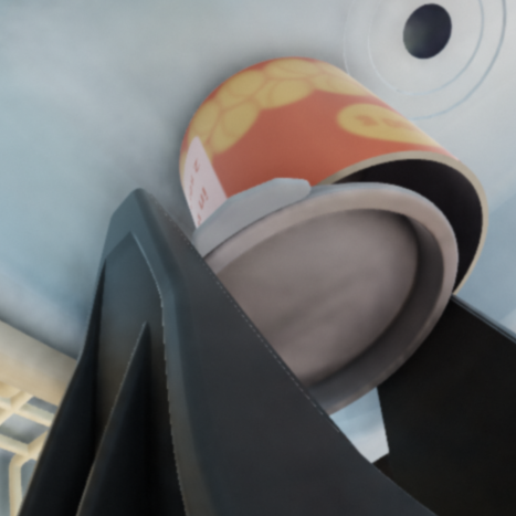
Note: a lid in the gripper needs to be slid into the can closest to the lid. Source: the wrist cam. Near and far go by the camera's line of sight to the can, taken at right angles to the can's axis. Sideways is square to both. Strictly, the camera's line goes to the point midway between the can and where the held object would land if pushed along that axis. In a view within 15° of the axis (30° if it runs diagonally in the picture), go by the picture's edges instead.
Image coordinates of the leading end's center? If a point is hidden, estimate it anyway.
(296, 310)
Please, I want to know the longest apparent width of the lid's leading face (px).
291 px
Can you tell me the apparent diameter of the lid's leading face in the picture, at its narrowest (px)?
182 px
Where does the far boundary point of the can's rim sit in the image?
(399, 339)
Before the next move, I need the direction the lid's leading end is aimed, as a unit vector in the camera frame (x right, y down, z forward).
[-0.43, -0.60, 0.67]
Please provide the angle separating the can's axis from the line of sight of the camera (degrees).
53°
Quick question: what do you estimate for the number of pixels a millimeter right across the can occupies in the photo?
4.7
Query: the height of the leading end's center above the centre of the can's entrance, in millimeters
3.5 mm
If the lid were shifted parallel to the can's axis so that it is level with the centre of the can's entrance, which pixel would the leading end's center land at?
(289, 298)
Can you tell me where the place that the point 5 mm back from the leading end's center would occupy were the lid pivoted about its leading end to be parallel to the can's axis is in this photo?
(305, 328)
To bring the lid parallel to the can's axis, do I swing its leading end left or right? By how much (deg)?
right, 3°
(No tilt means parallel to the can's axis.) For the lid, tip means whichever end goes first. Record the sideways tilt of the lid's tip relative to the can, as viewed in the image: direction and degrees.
Left, 3°
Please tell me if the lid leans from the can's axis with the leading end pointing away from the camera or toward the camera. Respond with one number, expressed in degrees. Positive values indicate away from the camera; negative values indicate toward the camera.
-2
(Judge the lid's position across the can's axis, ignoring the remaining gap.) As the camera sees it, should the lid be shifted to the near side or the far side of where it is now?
the far side
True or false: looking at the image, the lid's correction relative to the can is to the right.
True
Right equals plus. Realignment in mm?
16.4 mm
